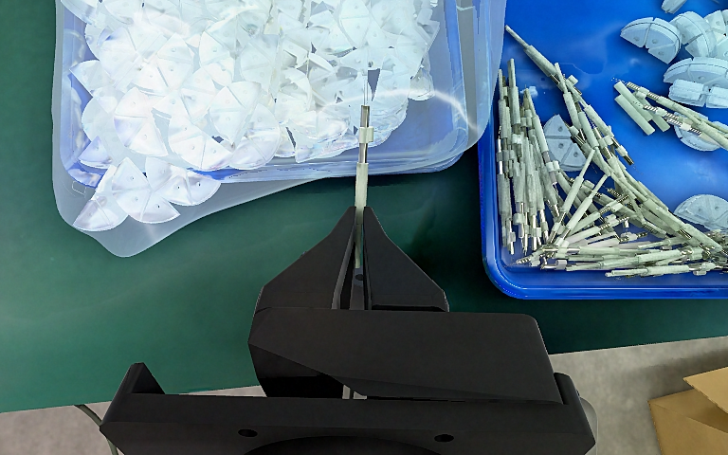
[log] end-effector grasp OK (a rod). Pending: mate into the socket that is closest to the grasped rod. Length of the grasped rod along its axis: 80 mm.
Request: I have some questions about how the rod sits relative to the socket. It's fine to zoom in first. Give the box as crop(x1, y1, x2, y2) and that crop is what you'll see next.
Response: crop(320, 210, 420, 310)
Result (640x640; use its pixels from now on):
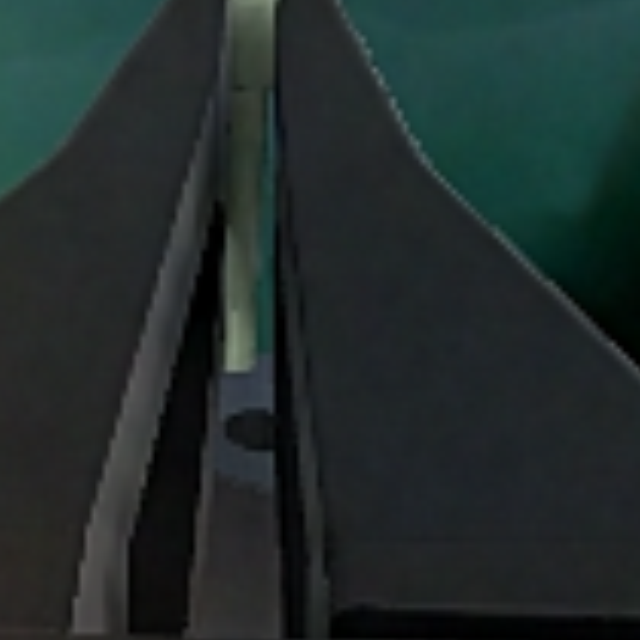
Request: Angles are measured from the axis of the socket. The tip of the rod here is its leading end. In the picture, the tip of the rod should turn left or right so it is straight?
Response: left
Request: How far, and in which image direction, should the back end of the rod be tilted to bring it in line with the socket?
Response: 3.6° to the right
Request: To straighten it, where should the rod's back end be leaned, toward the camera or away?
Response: It should be leaned toward the camera.
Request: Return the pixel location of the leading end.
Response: (236, 366)
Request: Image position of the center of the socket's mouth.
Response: (259, 431)
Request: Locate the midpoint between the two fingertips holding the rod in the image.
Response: (255, 43)
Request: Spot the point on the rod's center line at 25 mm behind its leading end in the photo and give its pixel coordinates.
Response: (254, 28)
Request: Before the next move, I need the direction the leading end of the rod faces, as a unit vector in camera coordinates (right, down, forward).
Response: [-0.05, 0.94, 0.35]
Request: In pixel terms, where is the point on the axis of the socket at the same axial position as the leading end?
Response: (269, 353)
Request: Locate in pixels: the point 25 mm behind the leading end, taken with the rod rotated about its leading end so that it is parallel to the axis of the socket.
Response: (276, 42)
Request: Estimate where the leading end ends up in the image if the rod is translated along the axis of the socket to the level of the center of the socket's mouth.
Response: (227, 444)
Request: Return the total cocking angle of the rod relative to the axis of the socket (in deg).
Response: 6.1°
